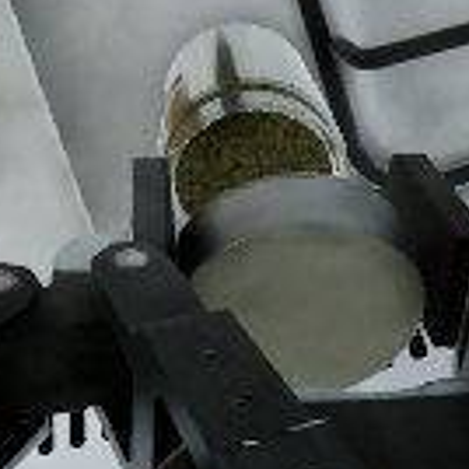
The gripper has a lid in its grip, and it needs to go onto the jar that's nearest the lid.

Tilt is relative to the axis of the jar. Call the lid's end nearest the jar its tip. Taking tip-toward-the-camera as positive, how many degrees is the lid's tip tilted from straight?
17 degrees

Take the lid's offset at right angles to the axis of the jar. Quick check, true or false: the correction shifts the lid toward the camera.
True

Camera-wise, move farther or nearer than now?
Nearer

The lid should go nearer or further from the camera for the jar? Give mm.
Nearer, 3.9 mm.

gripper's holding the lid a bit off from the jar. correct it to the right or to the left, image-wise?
to the left

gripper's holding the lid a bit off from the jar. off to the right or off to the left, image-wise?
to the right
